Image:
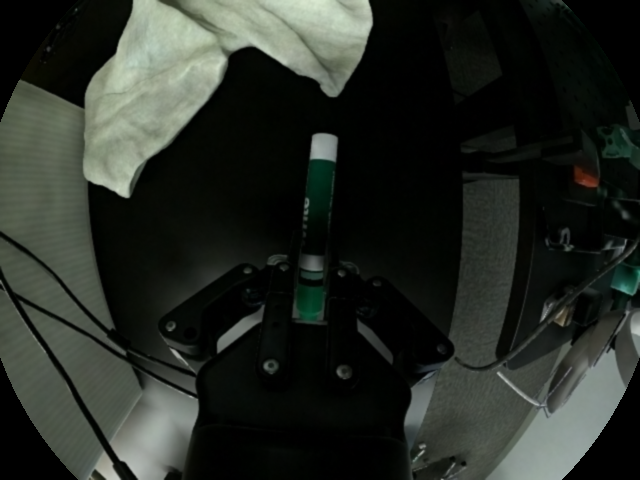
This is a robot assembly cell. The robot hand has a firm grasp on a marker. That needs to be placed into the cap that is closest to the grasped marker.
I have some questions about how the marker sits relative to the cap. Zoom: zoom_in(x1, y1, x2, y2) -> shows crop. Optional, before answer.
zoom_in(240, 190, 360, 310)
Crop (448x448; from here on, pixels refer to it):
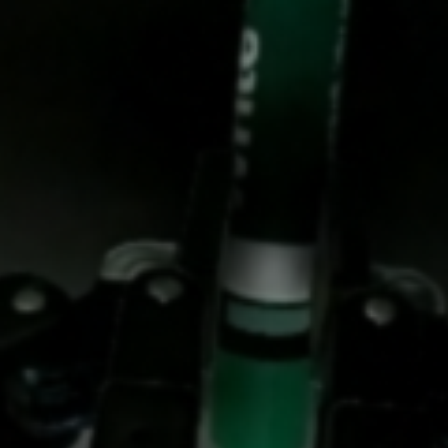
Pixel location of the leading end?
x=265, y=339
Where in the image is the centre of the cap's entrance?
x=266, y=343
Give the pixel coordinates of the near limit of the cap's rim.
x=265, y=358
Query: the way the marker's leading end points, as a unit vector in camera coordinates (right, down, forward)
[-0.10, 0.98, 0.14]
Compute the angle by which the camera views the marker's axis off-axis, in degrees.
72 degrees
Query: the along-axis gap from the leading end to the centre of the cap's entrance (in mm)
1 mm
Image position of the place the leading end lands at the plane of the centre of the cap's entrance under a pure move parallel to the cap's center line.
x=264, y=345
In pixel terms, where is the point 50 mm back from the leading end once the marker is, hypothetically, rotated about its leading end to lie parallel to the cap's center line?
x=287, y=79
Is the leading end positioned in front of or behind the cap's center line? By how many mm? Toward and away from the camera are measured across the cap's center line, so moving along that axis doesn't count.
Hard to tell from this view: somewhere between 3 mm in front and 7 mm behind. I'd look again from closer, or from another side.
